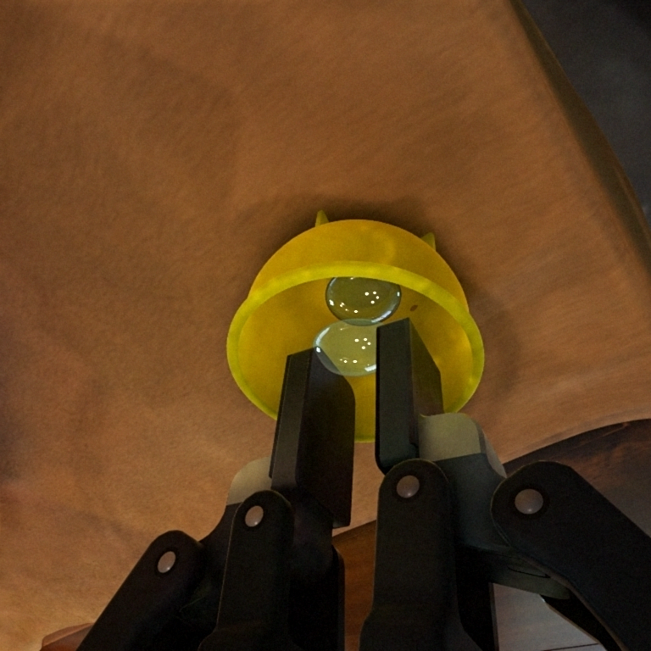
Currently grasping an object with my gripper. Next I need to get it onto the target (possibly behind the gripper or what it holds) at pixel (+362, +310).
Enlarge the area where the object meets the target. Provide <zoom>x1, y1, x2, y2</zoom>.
<zoom>250, 230, 430, 410</zoom>
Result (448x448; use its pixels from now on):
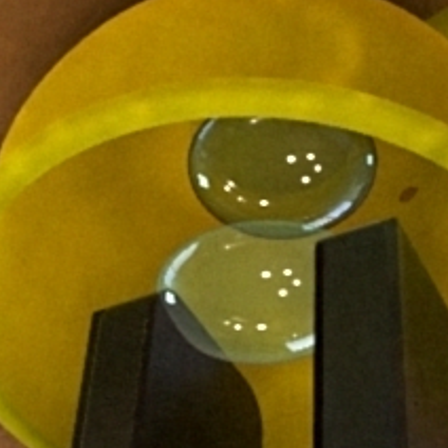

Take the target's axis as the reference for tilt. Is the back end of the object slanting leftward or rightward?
It slants rightward.

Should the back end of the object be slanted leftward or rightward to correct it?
It should be slanted leftward.

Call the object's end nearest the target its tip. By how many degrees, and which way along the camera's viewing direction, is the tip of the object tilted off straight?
11.0° toward the camera

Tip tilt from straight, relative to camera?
11.0° toward the camera.

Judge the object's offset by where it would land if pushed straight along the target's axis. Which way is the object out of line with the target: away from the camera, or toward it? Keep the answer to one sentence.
It is out of line toward the camera.

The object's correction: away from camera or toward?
Away from the camera.

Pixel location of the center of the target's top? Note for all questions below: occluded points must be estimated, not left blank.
(279, 201)

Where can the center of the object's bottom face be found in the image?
(262, 268)

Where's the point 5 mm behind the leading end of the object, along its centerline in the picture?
(264, 312)

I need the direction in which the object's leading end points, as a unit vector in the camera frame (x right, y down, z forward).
[-0.01, -0.82, 0.58]

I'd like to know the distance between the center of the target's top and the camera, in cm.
15.1 cm

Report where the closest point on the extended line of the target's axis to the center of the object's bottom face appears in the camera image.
(273, 300)

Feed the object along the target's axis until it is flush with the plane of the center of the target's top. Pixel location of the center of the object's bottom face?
(269, 170)

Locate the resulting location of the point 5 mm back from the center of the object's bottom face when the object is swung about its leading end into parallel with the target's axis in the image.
(260, 305)
